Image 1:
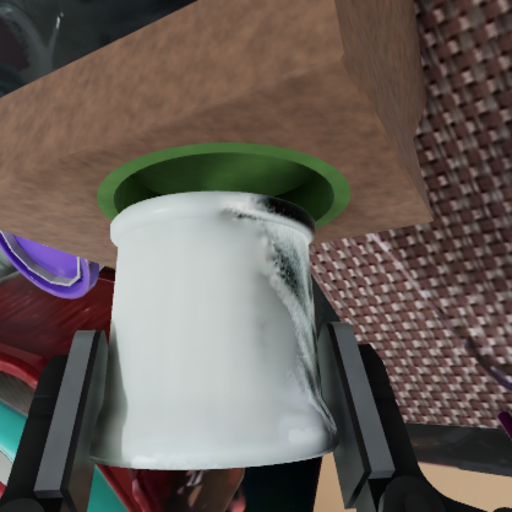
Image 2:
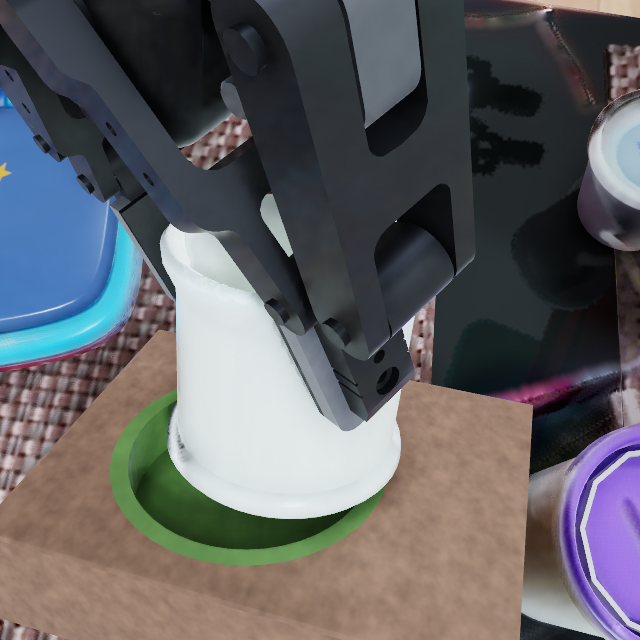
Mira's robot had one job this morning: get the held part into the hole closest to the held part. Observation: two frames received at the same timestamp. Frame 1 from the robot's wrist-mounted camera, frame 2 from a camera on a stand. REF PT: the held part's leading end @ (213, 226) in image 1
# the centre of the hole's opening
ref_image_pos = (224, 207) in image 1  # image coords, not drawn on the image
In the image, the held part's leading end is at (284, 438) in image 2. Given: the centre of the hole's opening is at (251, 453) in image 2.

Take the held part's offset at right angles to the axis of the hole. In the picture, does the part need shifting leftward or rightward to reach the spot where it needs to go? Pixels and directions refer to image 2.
It needs shifting leftward.

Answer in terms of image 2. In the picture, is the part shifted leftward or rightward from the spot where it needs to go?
It's shifted rightward.

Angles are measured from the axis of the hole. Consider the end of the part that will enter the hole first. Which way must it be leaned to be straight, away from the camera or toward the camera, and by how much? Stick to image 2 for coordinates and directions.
Away from the camera, 2°

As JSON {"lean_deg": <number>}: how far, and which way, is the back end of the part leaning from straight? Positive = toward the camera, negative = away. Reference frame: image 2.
{"lean_deg": -2}

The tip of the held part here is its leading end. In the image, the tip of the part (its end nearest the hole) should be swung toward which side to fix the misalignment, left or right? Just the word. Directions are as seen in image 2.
right

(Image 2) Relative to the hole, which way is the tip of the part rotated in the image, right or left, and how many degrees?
Left, 3 degrees

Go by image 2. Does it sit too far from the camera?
Yes.

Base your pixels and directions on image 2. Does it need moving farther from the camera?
No.
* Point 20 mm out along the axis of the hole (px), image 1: (225, 271)
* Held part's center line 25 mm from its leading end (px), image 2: (290, 364)
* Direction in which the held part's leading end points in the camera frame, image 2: [-0.09, 0.87, 0.49]
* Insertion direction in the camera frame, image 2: [-0.04, 0.85, 0.53]
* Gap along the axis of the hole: 3 mm
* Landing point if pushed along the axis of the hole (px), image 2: (284, 446)
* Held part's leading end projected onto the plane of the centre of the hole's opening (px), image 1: (213, 218)
